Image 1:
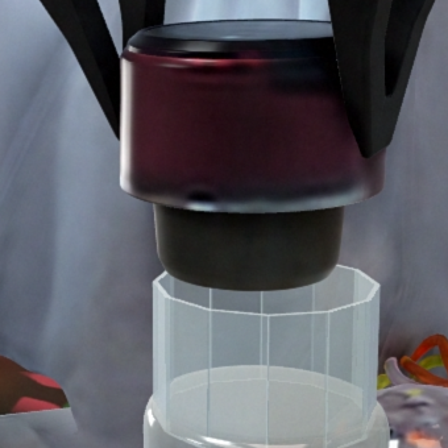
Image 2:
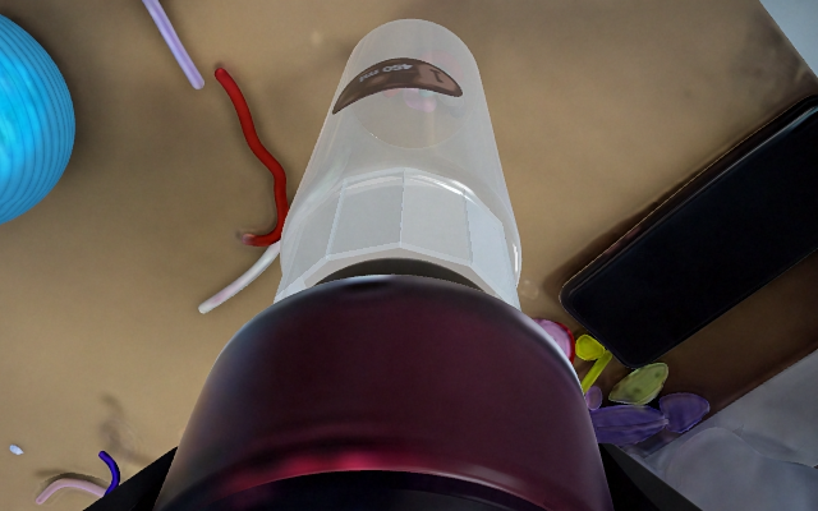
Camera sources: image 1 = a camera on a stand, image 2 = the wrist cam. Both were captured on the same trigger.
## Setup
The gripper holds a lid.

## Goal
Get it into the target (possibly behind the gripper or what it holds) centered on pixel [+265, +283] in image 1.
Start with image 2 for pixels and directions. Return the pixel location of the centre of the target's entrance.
[395, 357]
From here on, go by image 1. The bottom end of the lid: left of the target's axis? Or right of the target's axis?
left
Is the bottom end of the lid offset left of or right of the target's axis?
left
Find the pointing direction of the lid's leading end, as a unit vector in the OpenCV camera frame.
[0.02, 0.98, 0.21]
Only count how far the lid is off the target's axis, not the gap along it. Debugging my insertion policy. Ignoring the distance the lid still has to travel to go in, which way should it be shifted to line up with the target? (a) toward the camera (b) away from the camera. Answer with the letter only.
b
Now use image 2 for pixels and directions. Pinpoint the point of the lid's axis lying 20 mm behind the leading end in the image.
[395, 410]
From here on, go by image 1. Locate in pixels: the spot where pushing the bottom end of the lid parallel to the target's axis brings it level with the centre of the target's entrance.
[247, 290]
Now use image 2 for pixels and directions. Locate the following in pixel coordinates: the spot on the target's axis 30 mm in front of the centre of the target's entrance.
[389, 460]
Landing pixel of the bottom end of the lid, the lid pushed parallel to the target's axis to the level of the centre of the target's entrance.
[400, 326]
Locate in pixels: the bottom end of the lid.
[399, 343]
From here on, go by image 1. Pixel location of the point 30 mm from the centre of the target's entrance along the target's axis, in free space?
[267, 176]
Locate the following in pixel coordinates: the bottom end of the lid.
[247, 269]
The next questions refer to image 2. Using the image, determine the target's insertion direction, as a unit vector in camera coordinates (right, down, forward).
[0.02, -0.53, 0.85]
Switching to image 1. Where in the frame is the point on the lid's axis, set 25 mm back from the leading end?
[248, 179]
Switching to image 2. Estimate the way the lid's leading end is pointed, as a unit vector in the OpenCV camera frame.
[0.02, -0.52, 0.85]
